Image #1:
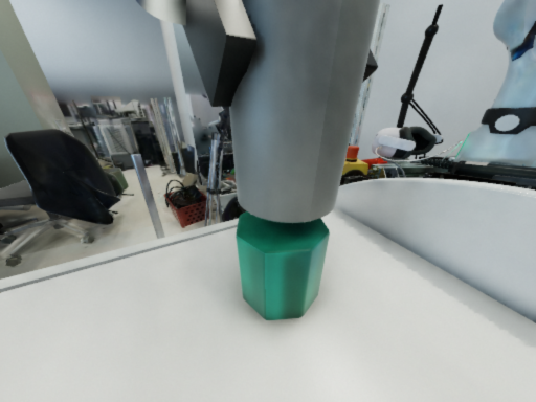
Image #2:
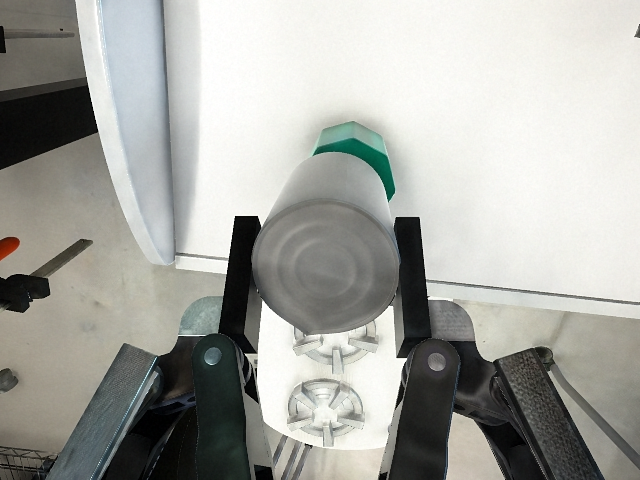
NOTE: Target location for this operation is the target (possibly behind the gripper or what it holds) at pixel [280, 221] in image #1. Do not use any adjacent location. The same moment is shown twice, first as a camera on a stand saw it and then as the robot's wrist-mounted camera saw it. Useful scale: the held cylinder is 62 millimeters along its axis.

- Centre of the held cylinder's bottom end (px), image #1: (285, 197)
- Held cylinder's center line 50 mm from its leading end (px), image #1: (294, 58)
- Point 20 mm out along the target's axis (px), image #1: (282, 178)
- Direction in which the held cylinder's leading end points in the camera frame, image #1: [-0.01, 0.88, 0.47]
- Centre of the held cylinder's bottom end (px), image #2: (334, 203)
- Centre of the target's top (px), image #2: (347, 186)
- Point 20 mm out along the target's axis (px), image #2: (347, 202)
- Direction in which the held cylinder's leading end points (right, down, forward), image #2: [0.07, -0.39, 0.92]
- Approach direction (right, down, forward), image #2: [0.07, -0.42, 0.91]
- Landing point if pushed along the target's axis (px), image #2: (334, 196)
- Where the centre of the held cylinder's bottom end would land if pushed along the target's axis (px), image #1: (284, 213)
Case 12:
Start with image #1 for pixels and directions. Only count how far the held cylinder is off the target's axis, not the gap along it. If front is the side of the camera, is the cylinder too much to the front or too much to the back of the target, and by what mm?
Too much to the back, 7 mm.
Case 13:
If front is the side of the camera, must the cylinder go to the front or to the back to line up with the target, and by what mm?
To the front, 7 mm.
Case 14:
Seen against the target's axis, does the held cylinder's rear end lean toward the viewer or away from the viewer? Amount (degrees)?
Toward, 1°
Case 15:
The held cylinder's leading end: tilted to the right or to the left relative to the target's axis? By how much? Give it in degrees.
Left, 1°
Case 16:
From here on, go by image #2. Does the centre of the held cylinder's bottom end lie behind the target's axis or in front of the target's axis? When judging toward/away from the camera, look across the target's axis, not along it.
Behind
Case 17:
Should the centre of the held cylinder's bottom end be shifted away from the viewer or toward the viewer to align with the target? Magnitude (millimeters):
Toward, 5 mm
